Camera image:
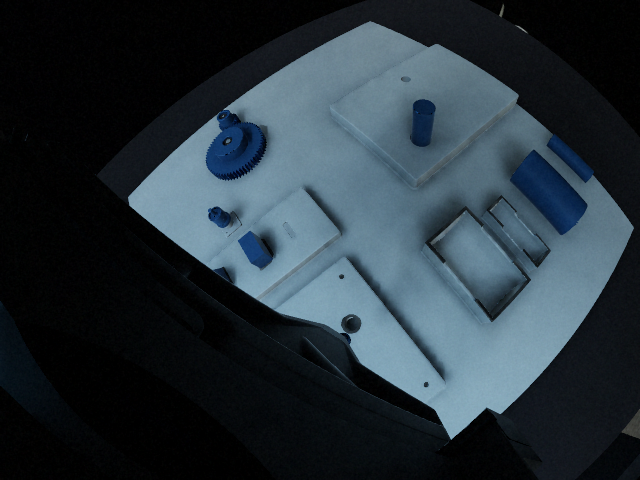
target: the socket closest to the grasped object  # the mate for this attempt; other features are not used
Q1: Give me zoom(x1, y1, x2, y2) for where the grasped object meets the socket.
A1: zoom(300, 290, 400, 390)
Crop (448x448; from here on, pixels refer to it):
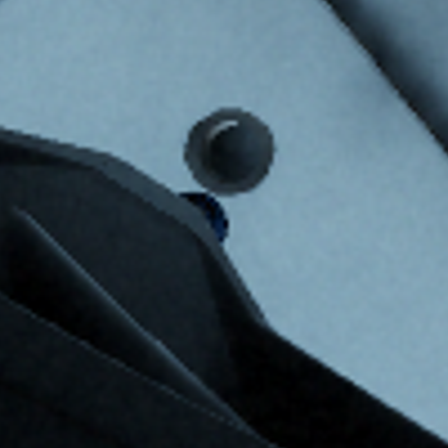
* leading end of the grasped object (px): [196, 225]
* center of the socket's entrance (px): [229, 152]
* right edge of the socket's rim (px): [260, 151]
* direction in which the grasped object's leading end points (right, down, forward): [0.48, 0.24, 0.84]

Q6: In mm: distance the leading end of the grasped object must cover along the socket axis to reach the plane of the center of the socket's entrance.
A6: Unclear from nearly end-on: probably 25 to 44 mm. A look from the side would help.
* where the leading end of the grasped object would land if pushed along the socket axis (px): [233, 214]

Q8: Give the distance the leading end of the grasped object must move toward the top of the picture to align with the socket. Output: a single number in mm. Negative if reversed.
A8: +9

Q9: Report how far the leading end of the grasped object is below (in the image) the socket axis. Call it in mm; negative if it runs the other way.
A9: +9

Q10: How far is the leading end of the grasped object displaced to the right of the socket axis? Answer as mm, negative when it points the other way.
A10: 0
